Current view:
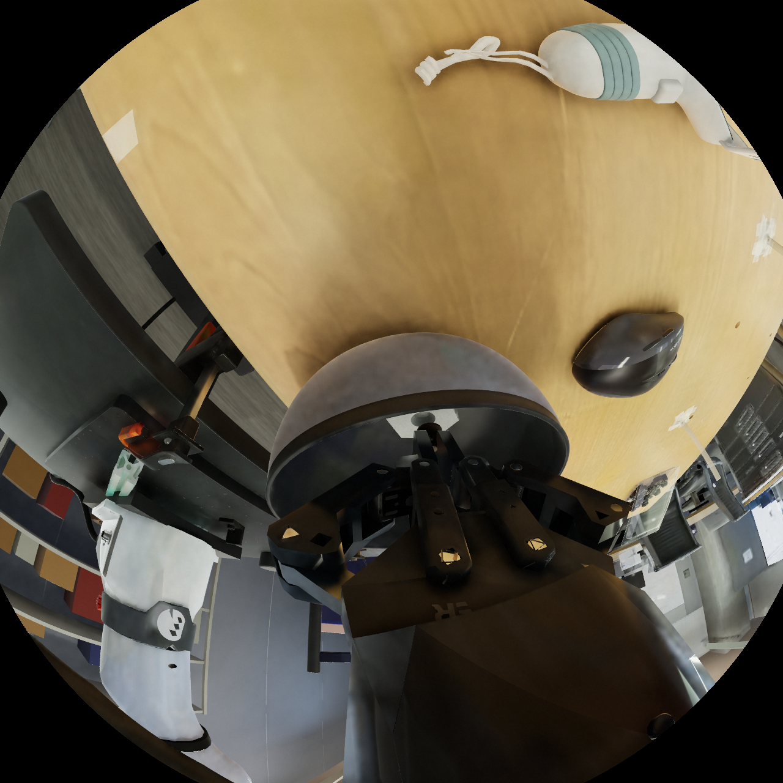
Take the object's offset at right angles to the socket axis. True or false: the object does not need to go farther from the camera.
False
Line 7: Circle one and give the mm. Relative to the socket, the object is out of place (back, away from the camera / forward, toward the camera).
Forward, toward the camera, 8.5 mm
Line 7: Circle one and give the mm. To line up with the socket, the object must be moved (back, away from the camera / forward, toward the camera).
Back, away from the camera, 8.5 mm
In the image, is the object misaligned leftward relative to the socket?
No
